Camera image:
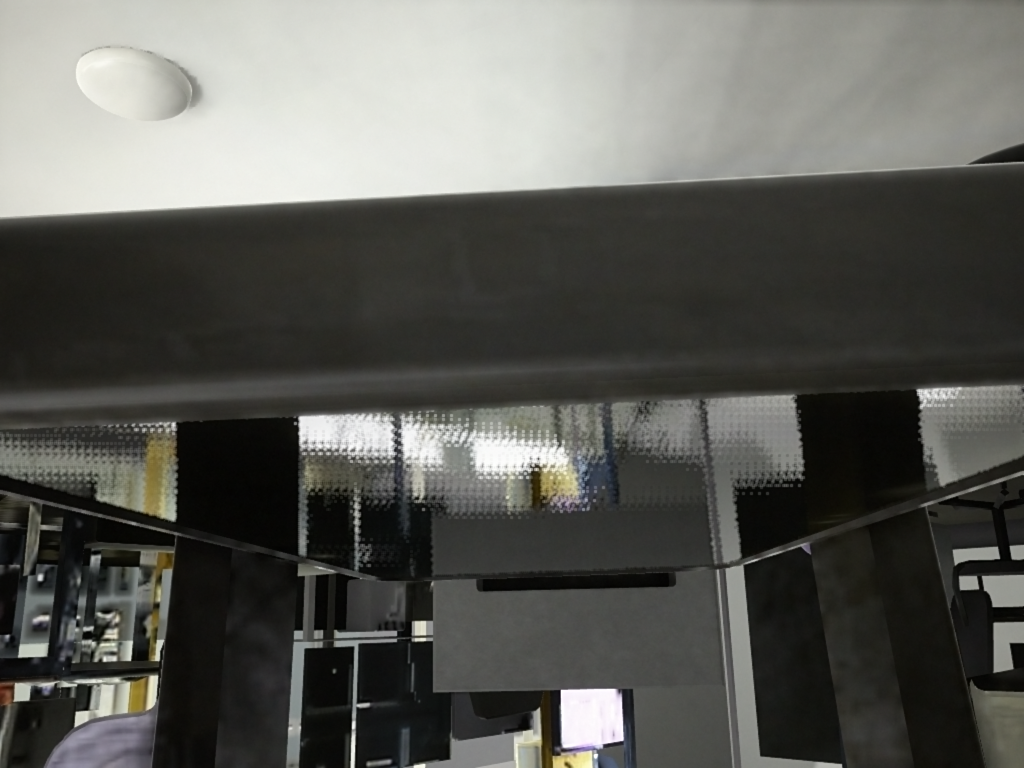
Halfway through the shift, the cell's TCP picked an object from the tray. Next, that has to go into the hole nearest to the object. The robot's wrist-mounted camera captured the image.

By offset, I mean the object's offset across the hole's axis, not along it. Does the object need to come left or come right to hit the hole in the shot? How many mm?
Right, 5 mm

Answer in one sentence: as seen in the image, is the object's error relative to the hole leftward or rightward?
Its error is leftward.

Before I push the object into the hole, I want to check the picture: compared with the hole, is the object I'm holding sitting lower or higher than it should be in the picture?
lower

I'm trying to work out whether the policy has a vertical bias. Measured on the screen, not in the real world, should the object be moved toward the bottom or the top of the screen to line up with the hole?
Top
